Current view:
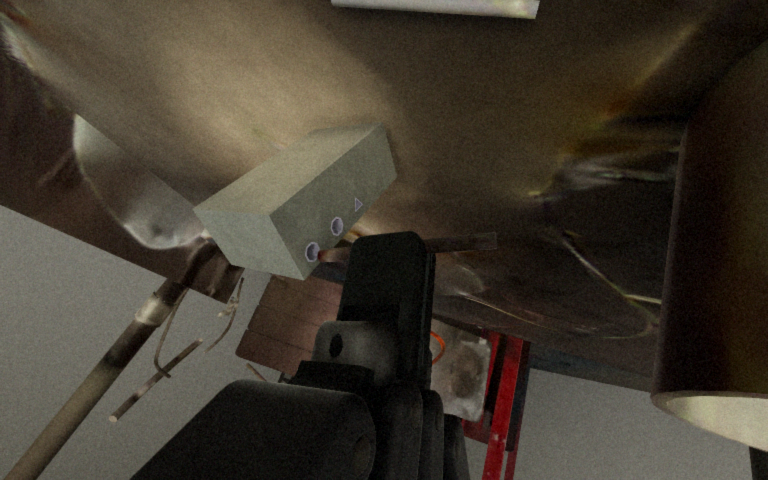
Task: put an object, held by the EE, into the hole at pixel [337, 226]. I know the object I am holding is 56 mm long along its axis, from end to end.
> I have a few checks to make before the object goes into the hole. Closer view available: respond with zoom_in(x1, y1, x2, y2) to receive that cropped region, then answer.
zoom_in(240, 210, 360, 330)
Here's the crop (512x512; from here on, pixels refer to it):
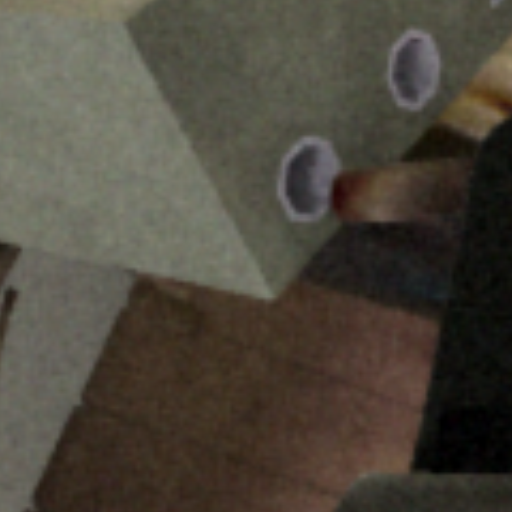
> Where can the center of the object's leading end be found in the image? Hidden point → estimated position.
(347, 196)
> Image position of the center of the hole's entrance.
(414, 70)
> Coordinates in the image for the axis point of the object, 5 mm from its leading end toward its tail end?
(400, 191)
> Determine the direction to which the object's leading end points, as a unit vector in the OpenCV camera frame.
[-0.89, 0.09, 0.45]
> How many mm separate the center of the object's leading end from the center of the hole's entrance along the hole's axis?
5.1 mm
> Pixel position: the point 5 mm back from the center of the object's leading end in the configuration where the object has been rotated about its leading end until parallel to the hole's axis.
(396, 203)
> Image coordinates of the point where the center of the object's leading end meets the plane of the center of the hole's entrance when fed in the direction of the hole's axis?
(300, 188)
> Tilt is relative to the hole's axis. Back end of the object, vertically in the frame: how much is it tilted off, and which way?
11°, up
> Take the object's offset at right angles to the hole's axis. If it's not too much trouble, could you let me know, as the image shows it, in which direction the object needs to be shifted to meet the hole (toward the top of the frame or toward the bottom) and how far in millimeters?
Toward the top of the frame, 10.9 mm
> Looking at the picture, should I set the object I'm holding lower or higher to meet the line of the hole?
higher
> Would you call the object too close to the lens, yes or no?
Yes
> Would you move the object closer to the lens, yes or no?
No
